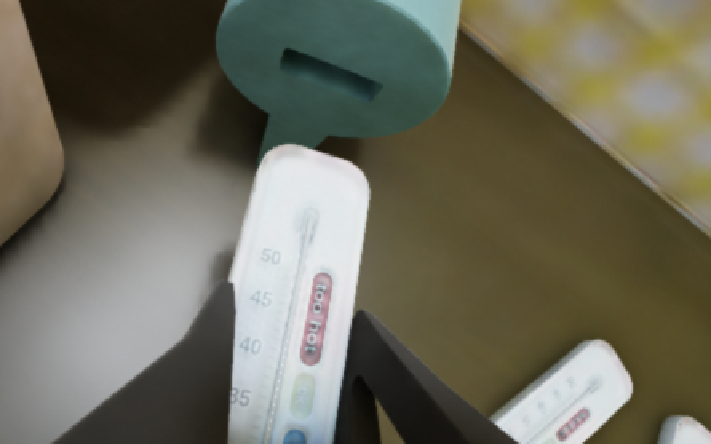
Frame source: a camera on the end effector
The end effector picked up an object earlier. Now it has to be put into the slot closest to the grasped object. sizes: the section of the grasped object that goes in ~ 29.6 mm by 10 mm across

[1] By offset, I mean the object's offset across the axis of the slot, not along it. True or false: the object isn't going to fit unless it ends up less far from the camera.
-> False

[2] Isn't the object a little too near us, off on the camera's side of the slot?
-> Yes

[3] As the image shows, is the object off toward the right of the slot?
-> Yes

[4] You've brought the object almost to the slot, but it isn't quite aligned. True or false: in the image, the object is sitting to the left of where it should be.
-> False

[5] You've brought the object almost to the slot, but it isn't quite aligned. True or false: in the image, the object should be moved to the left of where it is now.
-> True

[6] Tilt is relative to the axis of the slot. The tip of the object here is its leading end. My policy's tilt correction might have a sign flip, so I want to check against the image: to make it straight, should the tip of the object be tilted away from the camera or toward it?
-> The tip should be tilted toward the camera.

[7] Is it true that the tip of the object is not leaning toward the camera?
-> Yes
